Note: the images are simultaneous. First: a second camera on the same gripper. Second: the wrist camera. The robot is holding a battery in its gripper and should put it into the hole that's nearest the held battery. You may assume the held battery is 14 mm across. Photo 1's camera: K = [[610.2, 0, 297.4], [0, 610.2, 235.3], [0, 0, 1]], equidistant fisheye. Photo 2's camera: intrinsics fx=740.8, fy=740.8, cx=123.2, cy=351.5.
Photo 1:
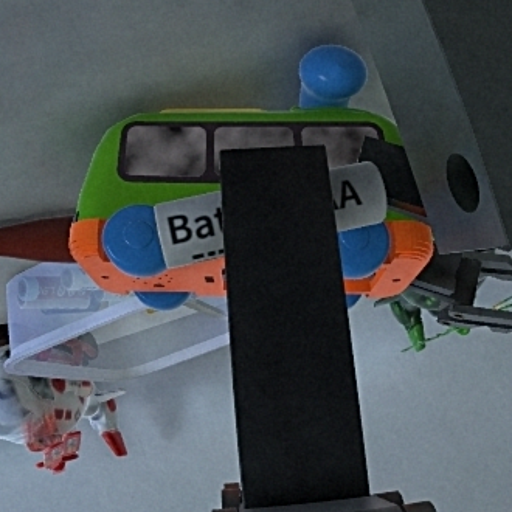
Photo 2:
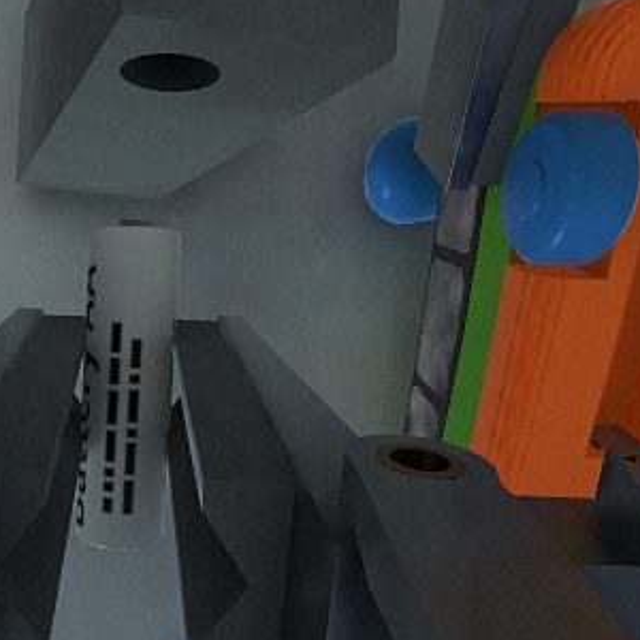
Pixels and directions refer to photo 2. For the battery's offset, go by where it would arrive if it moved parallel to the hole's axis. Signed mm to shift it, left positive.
-4 mm

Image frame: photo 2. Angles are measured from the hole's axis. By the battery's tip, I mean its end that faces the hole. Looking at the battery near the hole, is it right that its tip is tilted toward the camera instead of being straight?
Yes

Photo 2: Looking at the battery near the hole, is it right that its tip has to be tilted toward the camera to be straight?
No

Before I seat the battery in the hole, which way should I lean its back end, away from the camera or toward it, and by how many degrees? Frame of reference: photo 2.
Toward the camera, by 6 degrees.

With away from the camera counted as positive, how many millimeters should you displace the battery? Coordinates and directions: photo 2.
-3 mm

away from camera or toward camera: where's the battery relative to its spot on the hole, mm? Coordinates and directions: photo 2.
away from camera, 3 mm
